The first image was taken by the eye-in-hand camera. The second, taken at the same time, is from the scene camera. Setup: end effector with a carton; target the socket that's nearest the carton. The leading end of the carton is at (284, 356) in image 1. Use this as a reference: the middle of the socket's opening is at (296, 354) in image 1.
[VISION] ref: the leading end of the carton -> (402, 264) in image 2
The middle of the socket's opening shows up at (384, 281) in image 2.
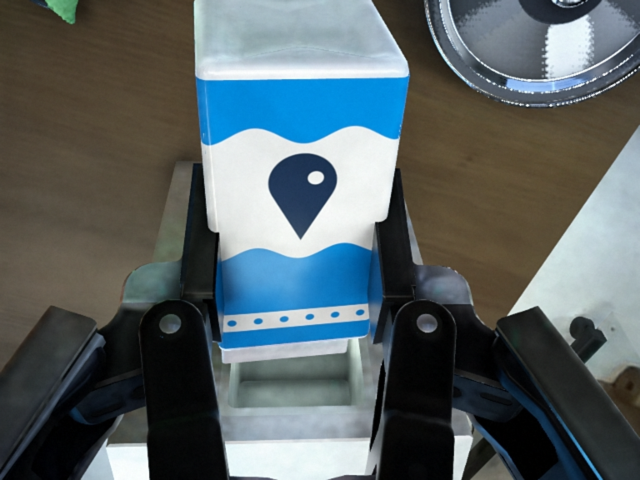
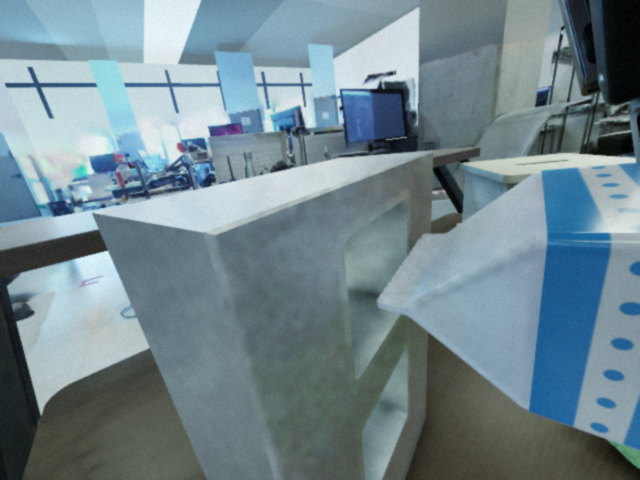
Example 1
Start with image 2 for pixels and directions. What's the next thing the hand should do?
Tilt the carton's back end 3 degrees down in the image and 3 degrees farther from the camera, pivoting on its leading end. Turn it 6 degrees clockwise, as seen from its back end. Move the carton 6 mm down in the image and 1 mm closer to the camera. Then guide it straight in.
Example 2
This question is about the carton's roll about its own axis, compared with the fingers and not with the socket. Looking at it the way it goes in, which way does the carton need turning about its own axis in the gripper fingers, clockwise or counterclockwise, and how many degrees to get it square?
6° clockwise
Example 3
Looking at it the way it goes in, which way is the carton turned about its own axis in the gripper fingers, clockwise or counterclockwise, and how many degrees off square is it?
6° counterclockwise
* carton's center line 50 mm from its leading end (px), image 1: (287, 233)
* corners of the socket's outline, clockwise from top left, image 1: (234, 310), (354, 309), (367, 405), (227, 408)
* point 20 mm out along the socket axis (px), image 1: (297, 308)
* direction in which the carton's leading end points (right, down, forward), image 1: [-0.05, 0.75, 0.66]
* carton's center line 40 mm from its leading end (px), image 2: (599, 286)
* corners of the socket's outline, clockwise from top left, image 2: (342, 241), (407, 197), (407, 303), (356, 383)
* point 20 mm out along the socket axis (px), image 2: (458, 297)
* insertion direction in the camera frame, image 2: [-0.81, -0.11, 0.58]
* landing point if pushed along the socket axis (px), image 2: (388, 262)
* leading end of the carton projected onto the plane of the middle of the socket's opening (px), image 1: (284, 365)
